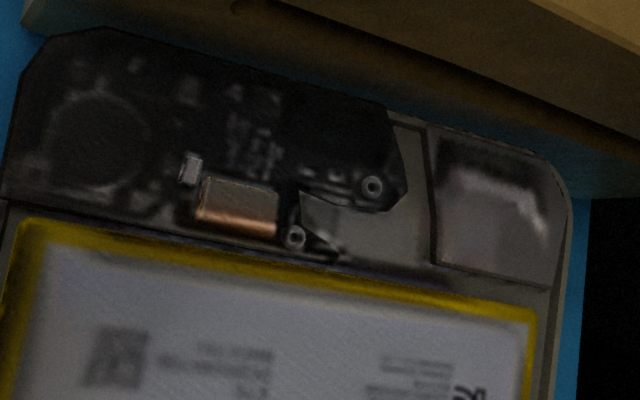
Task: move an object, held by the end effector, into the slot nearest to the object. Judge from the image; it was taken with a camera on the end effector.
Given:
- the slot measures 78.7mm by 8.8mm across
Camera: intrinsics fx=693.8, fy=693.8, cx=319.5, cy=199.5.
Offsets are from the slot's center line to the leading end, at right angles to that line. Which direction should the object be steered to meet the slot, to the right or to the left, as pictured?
It should be steered to the right.
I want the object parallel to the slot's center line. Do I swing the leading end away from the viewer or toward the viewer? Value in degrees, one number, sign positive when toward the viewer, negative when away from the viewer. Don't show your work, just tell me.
+1
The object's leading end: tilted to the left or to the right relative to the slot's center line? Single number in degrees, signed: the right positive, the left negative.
+1
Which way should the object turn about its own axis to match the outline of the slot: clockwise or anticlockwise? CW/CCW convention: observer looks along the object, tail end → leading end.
Clockwise
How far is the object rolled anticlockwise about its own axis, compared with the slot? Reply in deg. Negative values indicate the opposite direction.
+10
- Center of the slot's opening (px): (518, 106)
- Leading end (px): (345, 97)
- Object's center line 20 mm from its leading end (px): (318, 249)
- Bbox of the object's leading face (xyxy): [86, 16, 542, 157]
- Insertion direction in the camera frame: [0.16, -0.98, 0.13]
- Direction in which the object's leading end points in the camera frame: [0.17, -0.97, 0.14]
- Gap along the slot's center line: 2 mm
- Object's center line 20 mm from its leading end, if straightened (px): (321, 250)
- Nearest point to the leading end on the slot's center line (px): (517, 119)
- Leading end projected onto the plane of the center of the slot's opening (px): (347, 83)
